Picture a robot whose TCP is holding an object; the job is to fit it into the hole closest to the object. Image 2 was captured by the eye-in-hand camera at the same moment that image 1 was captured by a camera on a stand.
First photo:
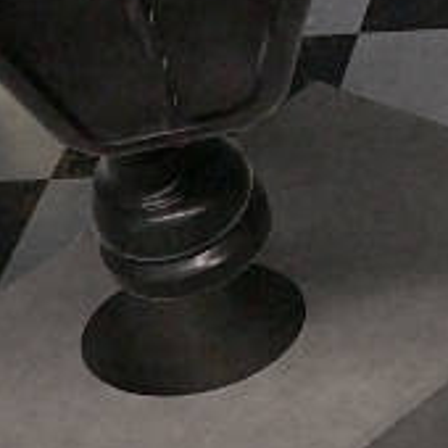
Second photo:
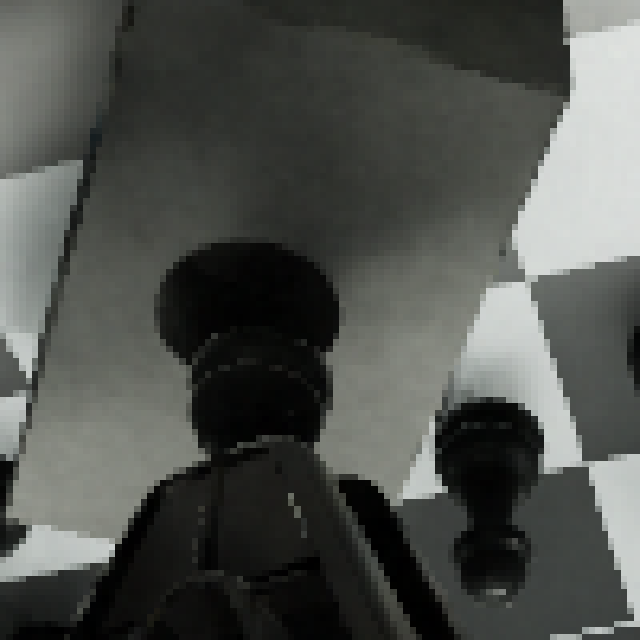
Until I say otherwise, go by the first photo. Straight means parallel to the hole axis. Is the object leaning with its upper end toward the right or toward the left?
Its upper end is leaning toward the left.
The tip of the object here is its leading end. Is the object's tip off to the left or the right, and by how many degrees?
The right, 8°
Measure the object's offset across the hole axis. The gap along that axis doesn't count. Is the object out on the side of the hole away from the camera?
No
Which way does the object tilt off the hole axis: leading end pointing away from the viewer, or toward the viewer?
Away
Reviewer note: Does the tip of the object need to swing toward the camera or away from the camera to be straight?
The tip needs to swing 5° toward the camera.
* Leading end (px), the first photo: (191, 242)
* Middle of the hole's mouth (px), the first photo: (192, 325)
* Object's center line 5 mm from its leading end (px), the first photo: (168, 188)
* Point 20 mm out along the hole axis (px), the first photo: (136, 87)
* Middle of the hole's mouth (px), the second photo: (247, 314)
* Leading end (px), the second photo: (262, 373)
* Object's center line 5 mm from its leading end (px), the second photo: (255, 419)
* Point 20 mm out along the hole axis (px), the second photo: (232, 470)
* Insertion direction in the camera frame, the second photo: [0.05, -0.70, 0.72]
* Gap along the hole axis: 7.7 mm
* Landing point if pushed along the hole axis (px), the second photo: (267, 316)
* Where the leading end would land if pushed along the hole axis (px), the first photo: (211, 331)
